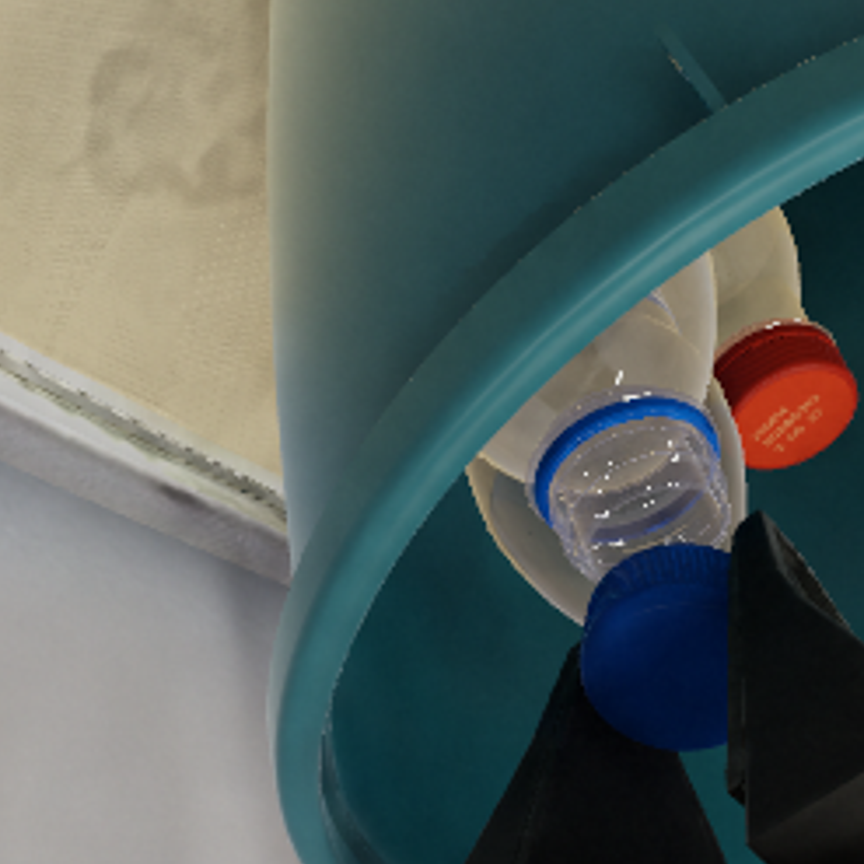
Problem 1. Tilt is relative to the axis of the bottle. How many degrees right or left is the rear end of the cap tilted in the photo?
16° left.
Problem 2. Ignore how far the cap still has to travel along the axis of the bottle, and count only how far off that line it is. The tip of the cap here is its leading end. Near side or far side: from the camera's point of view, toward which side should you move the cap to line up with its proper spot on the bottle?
Near side
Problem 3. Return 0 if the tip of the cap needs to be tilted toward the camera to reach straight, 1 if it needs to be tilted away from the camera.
0
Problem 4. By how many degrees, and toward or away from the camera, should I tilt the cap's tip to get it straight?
26 degrees, toward the camera.
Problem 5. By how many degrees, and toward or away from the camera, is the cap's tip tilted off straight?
26 degrees, away from the camera.
